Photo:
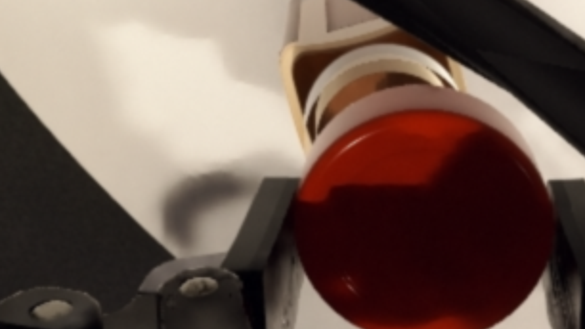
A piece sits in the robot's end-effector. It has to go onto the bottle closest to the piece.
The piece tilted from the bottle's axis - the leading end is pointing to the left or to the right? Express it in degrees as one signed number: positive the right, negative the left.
5

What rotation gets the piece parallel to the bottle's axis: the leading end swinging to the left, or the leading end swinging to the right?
Left

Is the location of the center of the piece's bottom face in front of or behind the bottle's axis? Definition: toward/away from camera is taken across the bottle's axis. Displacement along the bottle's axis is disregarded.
In front
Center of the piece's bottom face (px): (420, 200)
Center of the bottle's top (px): (389, 143)
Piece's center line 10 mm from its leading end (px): (421, 223)
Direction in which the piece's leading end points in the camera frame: [0.01, -0.37, 0.93]
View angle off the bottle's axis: 20°
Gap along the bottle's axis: 35.9 mm
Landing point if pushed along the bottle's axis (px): (404, 136)
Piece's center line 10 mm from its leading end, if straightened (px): (426, 223)
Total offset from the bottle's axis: 3.6 mm
